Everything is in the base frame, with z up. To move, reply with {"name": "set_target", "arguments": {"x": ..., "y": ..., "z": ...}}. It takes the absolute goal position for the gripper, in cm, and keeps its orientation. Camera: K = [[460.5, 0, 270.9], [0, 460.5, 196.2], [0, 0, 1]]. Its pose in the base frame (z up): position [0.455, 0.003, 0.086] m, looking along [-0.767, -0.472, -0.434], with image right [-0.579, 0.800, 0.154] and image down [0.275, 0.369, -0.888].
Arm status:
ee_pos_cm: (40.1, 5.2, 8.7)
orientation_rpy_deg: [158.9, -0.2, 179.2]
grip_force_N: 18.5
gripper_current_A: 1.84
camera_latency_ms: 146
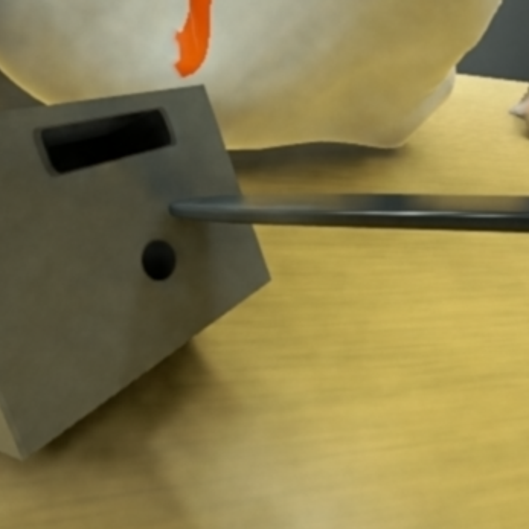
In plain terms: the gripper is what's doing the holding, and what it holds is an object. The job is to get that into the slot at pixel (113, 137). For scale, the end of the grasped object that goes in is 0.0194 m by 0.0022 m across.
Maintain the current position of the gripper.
{"name": "set_target", "arguments": {"x": 40.1, "y": 5.2, "z": 8.7}}

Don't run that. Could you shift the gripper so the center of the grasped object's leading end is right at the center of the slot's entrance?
{"name": "set_target", "arguments": {"x": 41.0, "y": 4.3, "z": 9.9}}
